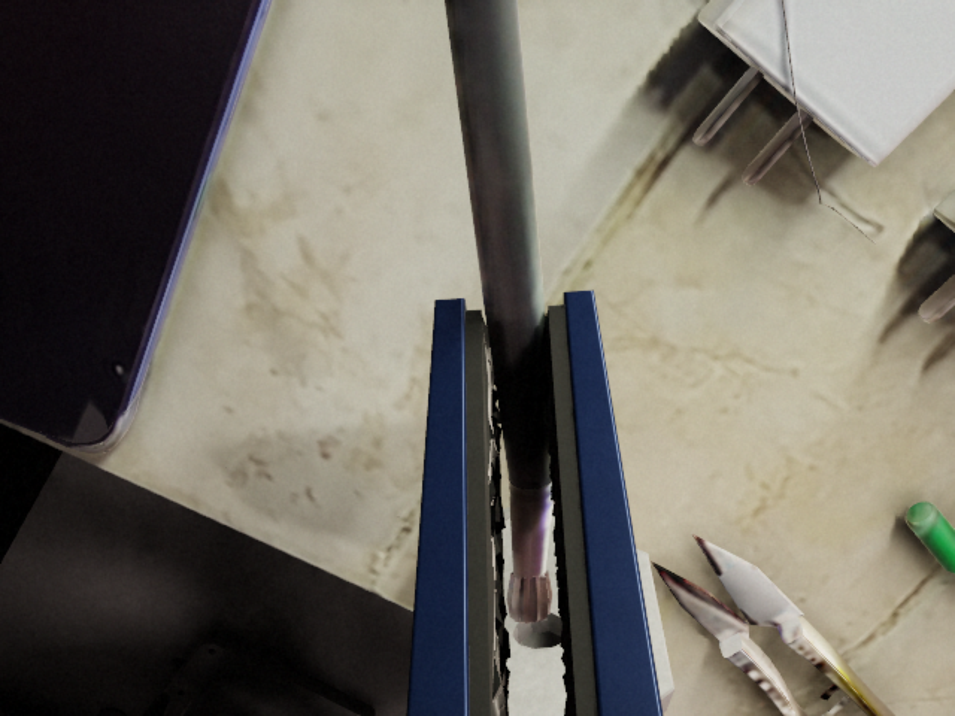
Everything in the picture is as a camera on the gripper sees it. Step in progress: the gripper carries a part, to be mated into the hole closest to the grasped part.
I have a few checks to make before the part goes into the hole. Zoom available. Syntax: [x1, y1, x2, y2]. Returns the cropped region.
[460, 516, 660, 716]
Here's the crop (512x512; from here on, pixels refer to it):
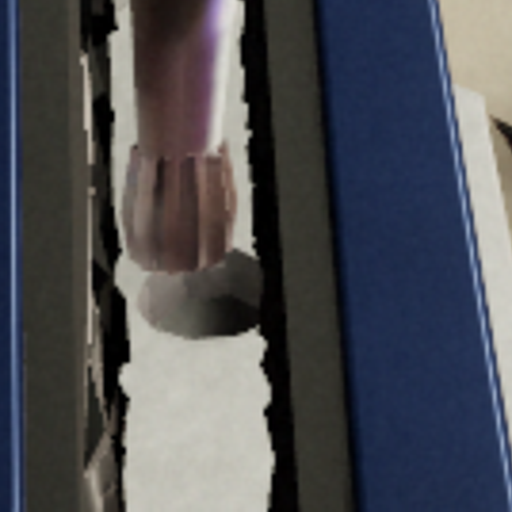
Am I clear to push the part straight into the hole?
No. Swing the part's rear end 10 deg to the near side, pivoting on its leading end. Shift the part 2.0 mm right and 1.8 mm to the far side. Then guide it straight in.
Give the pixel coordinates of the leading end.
(180, 265)
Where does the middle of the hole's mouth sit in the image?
(210, 291)
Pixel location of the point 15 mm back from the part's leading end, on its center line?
(173, 156)
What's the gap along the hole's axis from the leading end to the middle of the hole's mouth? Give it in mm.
12.8 mm
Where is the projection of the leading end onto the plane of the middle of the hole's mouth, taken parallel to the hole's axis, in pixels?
(186, 317)
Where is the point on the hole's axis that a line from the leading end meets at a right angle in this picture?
(205, 237)
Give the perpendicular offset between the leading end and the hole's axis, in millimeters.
2.7
